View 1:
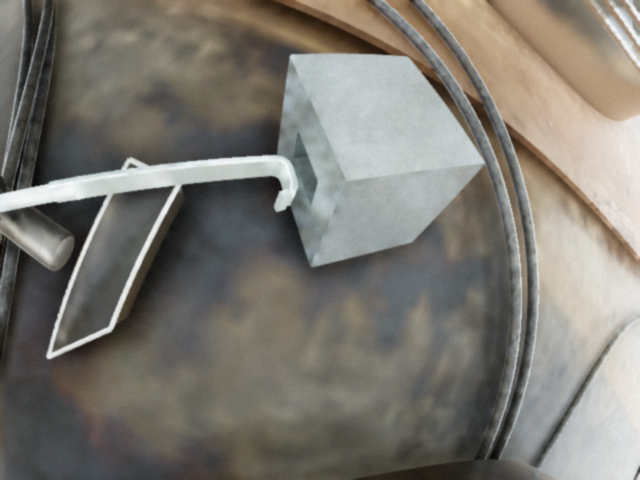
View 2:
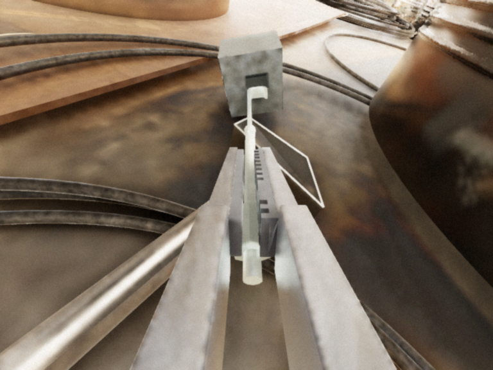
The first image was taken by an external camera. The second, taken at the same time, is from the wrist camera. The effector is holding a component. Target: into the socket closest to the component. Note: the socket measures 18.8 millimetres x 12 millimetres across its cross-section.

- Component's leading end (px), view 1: (292, 181)
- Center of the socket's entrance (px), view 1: (304, 167)
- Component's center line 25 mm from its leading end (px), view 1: (208, 189)
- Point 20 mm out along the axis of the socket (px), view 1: (234, 179)
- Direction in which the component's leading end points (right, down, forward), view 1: [0.90, -0.14, 0.41]
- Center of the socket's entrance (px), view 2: (256, 81)
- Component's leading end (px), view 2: (257, 91)
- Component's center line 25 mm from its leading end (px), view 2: (258, 103)
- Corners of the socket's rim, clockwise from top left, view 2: (243, 75), (268, 72), (269, 87), (246, 91)
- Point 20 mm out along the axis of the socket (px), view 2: (258, 94)
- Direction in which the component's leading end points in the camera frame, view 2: [0.00, -0.66, 0.75]
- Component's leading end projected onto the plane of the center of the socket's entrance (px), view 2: (257, 90)
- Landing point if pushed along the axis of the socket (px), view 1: (300, 180)
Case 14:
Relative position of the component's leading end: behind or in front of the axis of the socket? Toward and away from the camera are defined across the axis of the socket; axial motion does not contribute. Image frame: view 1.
Behind
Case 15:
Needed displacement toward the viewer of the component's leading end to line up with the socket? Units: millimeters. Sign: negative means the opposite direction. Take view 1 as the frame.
6
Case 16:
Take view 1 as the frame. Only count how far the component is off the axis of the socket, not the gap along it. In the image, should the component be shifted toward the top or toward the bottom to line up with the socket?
Toward the top
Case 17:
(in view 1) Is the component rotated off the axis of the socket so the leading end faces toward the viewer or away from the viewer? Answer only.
Away
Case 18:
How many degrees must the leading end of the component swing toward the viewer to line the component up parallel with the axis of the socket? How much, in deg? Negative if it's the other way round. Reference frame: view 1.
6.8
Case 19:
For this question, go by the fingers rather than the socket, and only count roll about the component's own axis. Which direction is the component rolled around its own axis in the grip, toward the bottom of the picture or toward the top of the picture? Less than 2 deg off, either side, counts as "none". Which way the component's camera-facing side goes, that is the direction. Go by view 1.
Up
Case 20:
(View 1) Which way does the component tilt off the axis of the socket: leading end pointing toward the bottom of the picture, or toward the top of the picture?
Down
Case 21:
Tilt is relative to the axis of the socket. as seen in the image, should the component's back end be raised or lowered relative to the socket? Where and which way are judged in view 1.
it should be lowered.
